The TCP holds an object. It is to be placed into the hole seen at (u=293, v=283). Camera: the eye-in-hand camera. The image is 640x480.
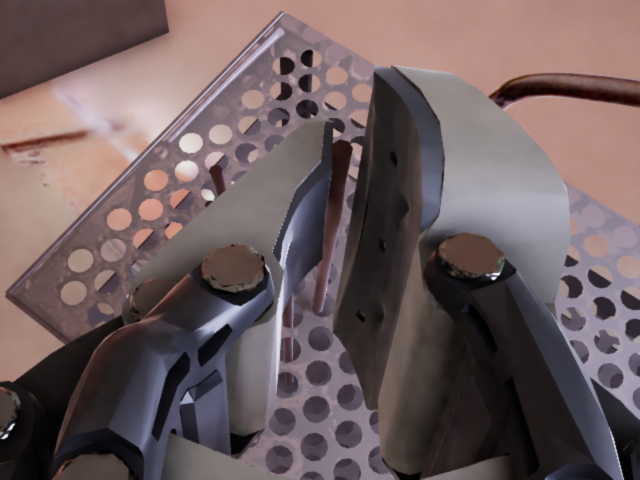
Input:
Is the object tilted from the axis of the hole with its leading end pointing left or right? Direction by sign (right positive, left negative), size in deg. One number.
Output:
-1

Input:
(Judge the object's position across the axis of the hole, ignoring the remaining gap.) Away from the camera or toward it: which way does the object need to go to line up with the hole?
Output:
away

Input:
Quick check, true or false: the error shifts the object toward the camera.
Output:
True

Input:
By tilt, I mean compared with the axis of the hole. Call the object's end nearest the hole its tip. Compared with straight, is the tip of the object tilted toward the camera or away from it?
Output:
The tip is tilted 7° away from the camera.

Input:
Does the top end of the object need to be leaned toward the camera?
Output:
No

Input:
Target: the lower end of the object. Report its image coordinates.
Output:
(317, 307)

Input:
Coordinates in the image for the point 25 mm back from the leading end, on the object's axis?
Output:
(320, 288)

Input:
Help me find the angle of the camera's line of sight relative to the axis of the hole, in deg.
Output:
21

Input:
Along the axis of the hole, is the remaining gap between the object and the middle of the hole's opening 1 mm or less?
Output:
No

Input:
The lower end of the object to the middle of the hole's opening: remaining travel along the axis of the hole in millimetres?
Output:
3.2 mm

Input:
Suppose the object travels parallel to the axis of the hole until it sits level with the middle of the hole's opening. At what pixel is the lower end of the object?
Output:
(317, 311)
